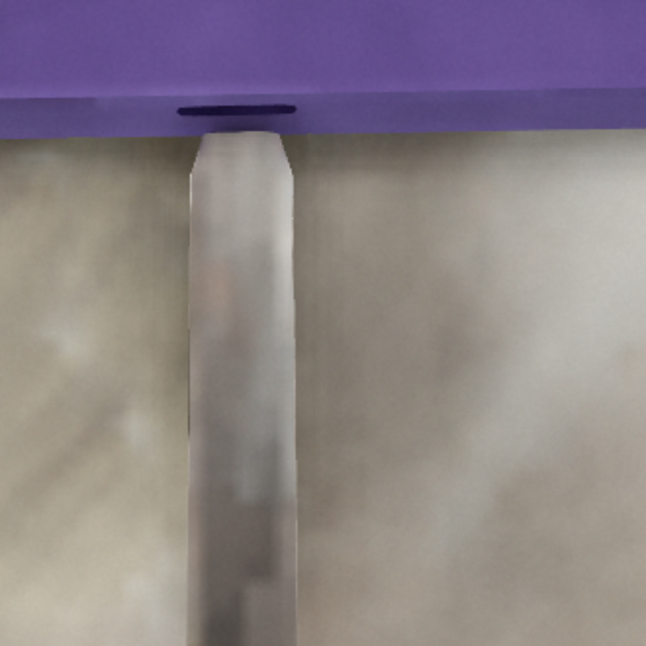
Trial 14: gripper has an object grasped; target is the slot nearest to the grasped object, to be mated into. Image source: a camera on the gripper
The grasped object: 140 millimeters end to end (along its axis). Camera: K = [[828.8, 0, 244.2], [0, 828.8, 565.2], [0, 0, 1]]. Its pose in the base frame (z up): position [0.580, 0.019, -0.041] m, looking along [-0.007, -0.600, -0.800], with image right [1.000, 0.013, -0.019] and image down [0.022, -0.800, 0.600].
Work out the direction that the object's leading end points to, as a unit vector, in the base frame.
[-0.02, 0.96, -0.28]

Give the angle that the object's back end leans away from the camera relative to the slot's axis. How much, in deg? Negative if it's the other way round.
15

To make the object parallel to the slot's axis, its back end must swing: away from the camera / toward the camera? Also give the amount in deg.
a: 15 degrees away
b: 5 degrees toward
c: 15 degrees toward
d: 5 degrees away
c

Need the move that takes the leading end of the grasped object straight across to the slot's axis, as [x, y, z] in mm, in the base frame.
[-0.4, 1.9, 3.2]

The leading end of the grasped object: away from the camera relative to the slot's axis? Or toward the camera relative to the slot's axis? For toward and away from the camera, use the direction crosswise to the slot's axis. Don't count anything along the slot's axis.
away

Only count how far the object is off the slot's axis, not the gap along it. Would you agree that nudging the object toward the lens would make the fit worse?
No

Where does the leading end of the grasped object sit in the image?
[241, 132]

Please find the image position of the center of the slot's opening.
[236, 110]

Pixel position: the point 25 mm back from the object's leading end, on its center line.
[241, 372]

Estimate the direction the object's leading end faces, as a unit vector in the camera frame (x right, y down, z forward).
[0.00, -0.94, -0.35]

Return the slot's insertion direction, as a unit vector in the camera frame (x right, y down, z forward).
[-0.01, -1.00, -0.09]

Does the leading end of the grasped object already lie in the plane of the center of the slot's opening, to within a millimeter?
yes

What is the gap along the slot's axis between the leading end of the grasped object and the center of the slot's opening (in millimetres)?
1 mm

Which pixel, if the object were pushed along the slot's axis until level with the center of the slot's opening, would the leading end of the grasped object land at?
[241, 126]

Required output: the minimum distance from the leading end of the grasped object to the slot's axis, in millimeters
4 mm
